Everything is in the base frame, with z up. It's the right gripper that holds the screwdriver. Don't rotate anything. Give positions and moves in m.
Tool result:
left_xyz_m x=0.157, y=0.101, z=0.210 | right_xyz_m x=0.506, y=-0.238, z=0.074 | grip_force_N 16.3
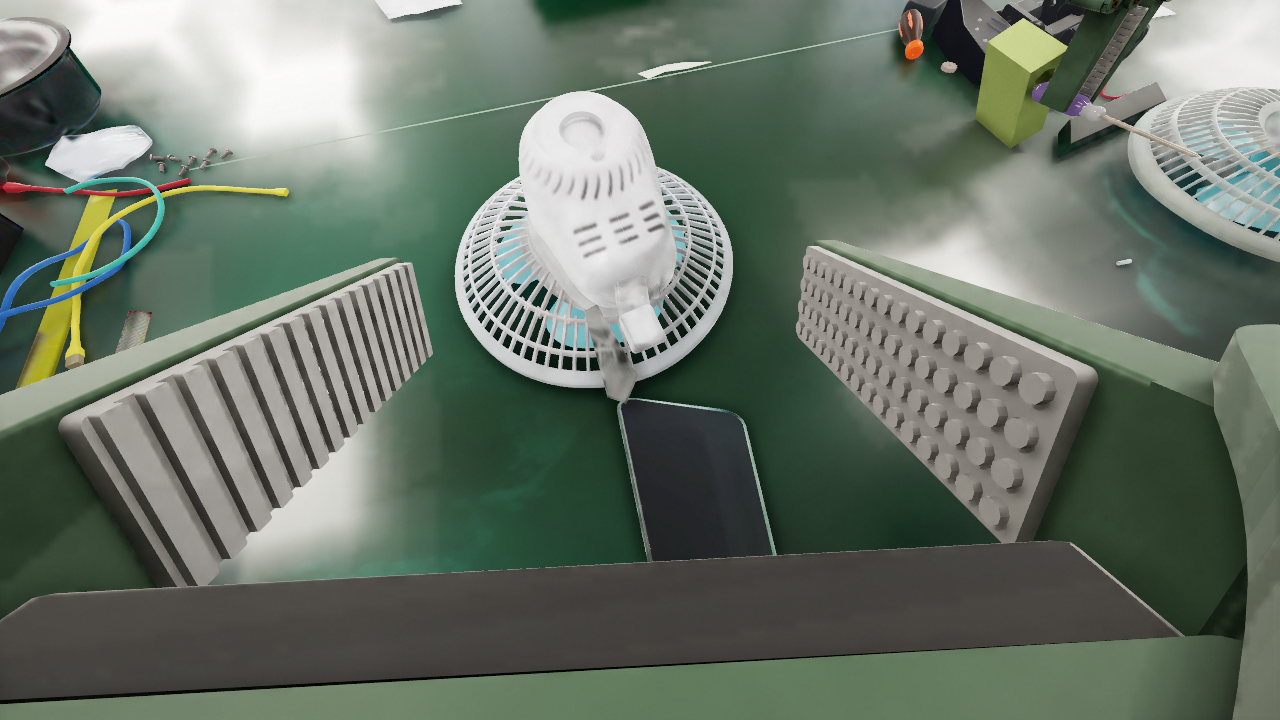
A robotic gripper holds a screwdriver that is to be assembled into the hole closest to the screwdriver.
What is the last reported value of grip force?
16.3 N
